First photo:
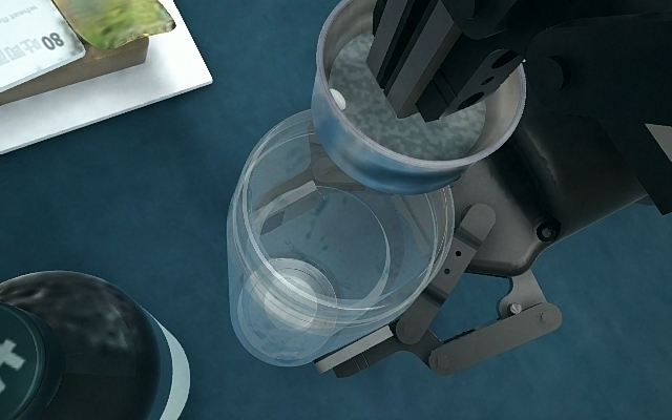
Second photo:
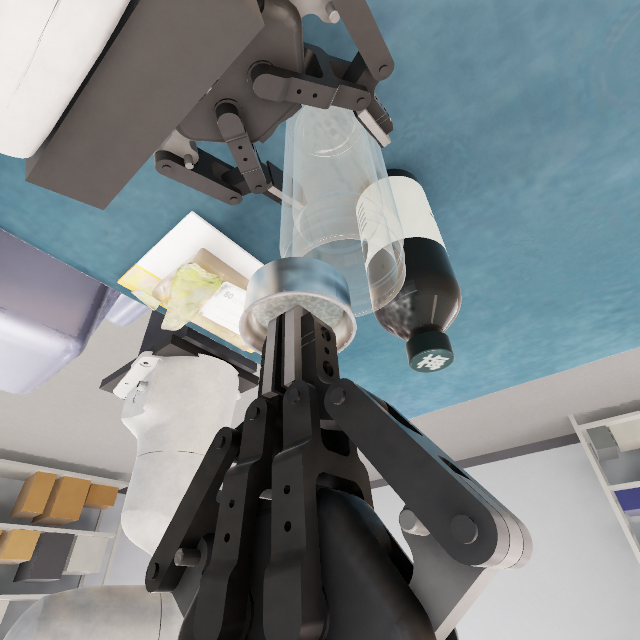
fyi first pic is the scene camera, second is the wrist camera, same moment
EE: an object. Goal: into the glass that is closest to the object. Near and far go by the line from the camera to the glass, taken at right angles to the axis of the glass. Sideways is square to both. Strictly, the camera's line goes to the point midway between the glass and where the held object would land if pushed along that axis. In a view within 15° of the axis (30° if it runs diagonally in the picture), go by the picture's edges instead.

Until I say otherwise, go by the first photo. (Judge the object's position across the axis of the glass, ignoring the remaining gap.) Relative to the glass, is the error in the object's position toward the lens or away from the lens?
Away from the lens
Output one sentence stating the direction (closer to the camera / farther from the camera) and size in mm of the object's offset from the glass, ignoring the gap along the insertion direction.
The object is 24.0 mm farther from the camera.
